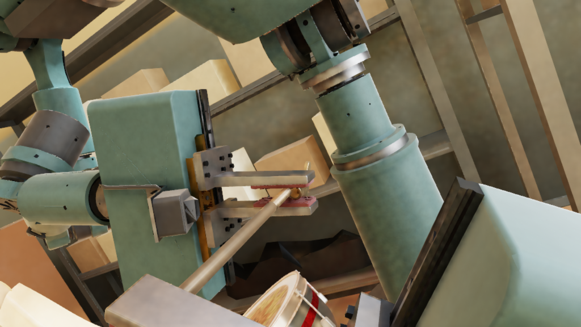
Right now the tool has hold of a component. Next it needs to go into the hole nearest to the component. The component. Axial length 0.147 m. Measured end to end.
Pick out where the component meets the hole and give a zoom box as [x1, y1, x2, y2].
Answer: [230, 130, 330, 230]
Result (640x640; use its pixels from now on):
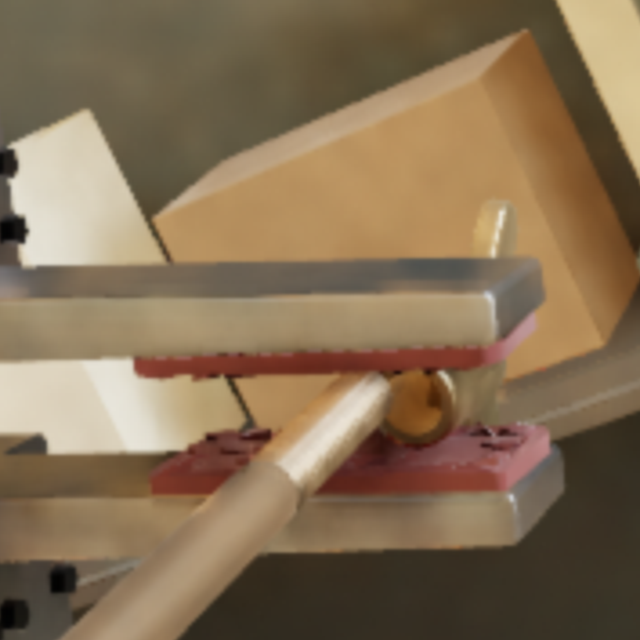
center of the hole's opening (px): (412, 403)
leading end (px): (366, 392)
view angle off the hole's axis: 25°
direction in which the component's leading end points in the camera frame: [0.34, -0.28, 0.90]
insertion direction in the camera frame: [0.33, -0.19, 0.93]
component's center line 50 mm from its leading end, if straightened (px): (157, 555)
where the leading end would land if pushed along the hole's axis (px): (370, 389)

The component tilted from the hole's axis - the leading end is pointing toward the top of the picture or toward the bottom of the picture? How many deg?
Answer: up, 5°

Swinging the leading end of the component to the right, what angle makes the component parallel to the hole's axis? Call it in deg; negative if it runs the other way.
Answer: -1

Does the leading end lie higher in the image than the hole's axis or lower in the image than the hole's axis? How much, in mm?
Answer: higher, 1 mm
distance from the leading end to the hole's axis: 5 mm
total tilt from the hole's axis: 5°
